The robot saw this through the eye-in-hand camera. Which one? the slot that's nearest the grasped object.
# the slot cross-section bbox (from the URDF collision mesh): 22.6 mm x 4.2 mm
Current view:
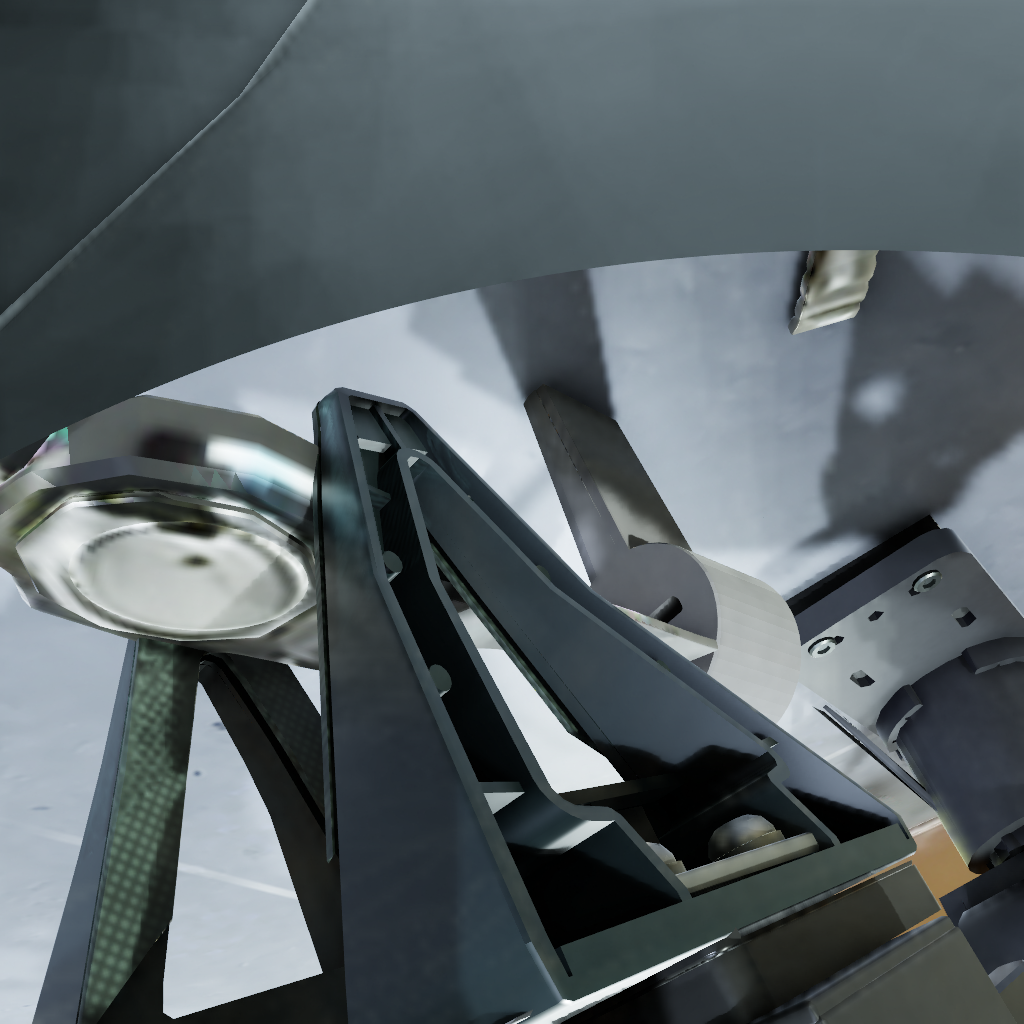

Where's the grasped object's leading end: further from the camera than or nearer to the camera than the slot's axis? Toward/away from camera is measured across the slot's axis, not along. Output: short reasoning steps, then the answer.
Leading end at (674, 663), slot at (639, 635)
Gap along the axis ≈ 0.8 mm
Pushed straight in, it lands at (677, 664)
Its miss has a component of 44.1 px nearer to the camera
Scale that way ≈ 3.94 px/mm
Offset = 44.1 / 3.94 = 11.2 mm
Final answer: nearer
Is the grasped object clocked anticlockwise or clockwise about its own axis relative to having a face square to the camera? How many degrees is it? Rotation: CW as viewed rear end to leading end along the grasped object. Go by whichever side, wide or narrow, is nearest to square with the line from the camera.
34° anticlockwise
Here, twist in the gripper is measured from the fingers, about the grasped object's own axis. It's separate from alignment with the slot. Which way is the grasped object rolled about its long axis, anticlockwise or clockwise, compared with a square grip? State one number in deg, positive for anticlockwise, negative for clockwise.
-12
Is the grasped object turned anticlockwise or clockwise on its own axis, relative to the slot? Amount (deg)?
16° clockwise
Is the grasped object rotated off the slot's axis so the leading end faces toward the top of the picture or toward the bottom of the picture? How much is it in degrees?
1° down
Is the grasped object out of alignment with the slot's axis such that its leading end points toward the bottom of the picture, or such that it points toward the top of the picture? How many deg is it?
1° down
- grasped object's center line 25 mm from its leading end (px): (583, 633)
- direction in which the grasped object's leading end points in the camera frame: [0.73, 0.30, 0.62]
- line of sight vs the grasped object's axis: 41°
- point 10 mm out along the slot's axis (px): (605, 624)
